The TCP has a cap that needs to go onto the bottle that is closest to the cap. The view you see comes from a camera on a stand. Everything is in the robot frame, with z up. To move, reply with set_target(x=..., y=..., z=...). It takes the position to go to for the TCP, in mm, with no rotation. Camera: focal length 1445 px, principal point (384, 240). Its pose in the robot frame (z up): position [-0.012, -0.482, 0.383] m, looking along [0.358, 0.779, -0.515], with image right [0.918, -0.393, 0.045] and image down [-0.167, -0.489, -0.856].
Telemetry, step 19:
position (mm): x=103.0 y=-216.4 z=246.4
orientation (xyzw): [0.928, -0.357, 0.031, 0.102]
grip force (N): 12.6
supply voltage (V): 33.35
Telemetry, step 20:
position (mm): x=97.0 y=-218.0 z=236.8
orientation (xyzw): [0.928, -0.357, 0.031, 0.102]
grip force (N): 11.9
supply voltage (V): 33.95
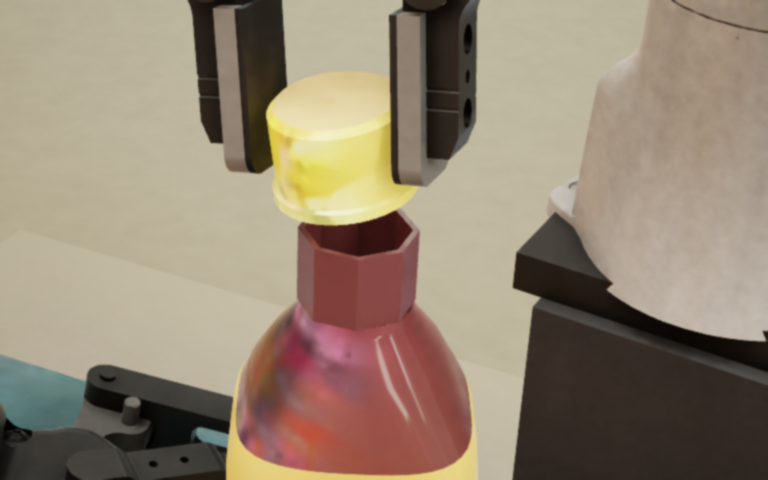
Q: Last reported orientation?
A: [0.928, -0.357, 0.031, 0.102]
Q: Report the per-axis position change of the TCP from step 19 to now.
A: x=-6.0 y=-1.6 z=-9.6
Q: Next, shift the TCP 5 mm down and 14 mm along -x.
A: set_target(x=83.0, y=-218.0, z=231.8)
